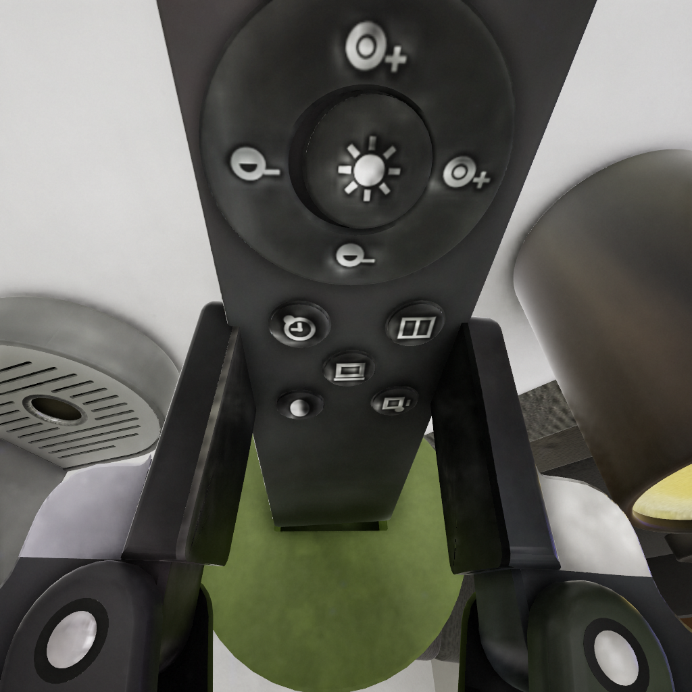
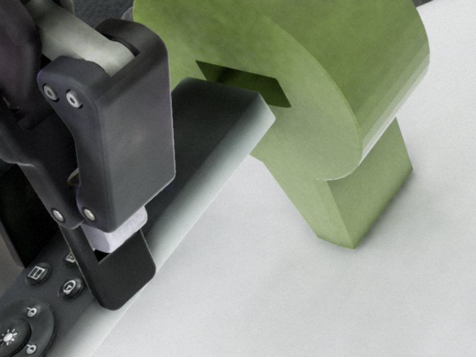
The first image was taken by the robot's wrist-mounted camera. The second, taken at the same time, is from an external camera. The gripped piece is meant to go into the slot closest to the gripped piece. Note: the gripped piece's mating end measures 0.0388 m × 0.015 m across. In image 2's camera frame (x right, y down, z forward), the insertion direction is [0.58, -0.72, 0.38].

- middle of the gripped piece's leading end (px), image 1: [332, 502]
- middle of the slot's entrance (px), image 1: [331, 507]
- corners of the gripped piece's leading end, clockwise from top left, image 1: [277, 483], [383, 478], [390, 521], [274, 528]
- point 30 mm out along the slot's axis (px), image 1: [334, 470]
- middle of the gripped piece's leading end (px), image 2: [231, 97]
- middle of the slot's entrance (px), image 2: [243, 84]
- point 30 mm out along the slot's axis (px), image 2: [192, 146]
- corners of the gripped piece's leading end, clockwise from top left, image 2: [184, 75], [260, 90], [280, 120], [204, 104]
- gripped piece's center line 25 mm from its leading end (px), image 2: [188, 150]
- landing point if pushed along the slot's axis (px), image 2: [242, 83]
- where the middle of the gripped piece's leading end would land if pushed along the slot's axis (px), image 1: [331, 509]
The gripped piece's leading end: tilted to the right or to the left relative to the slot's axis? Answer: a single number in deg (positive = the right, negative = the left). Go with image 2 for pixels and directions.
-1
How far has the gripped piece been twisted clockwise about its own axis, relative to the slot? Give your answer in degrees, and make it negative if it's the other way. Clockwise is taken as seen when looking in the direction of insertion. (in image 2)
-3
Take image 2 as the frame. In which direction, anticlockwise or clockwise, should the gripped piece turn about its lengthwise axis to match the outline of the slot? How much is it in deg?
3° clockwise
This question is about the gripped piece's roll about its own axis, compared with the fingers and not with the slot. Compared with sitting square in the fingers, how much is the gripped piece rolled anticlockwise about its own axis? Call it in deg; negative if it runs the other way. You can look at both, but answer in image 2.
5
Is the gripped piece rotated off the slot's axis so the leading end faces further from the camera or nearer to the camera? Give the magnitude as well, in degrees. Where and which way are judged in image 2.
1° nearer
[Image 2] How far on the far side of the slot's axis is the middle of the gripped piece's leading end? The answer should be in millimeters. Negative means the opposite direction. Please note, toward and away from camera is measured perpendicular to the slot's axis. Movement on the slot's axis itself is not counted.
0
